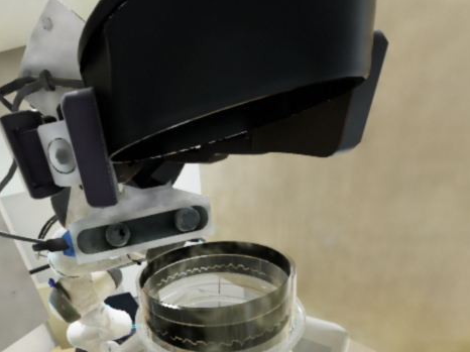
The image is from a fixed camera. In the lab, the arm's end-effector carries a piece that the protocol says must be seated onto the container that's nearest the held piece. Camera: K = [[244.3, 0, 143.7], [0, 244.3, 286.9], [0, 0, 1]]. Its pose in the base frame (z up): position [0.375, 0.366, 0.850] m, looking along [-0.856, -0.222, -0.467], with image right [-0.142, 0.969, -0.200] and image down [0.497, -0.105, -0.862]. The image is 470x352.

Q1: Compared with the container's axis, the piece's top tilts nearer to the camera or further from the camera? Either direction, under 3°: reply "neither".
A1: Further
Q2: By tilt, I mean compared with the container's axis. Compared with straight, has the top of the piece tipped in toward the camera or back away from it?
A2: It has tipped 5 degrees back away from the camera.
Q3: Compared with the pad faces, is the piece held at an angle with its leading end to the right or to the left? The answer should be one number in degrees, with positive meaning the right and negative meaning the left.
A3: 2
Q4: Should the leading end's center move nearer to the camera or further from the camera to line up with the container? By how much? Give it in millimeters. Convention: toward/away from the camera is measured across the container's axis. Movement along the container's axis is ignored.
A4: Further, 3 mm
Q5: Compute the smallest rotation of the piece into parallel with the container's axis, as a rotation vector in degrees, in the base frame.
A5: [-3, 5, 0]
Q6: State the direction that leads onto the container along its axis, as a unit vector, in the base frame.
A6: [0.00, 0.00, -1.00]
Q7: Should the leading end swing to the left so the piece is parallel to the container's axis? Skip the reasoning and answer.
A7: Yes
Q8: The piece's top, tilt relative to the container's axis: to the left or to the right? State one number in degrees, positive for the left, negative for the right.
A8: 3
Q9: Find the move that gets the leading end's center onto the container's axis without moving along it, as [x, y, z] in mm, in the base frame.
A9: [-3.0, -4.0, 0.0]
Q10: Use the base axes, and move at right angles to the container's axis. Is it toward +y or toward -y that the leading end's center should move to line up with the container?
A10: -y
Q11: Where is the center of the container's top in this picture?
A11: (208, 267)
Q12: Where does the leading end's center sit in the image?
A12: (214, 132)
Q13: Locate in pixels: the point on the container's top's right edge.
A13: (294, 259)
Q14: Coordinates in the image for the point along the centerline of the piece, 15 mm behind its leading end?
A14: (205, 53)
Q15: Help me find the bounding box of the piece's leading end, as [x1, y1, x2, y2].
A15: [104, 74, 369, 163]
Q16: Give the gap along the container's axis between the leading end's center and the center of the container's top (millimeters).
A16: 37 mm
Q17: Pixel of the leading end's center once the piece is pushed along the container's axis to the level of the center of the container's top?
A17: (222, 269)
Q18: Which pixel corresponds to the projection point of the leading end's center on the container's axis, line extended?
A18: (197, 136)
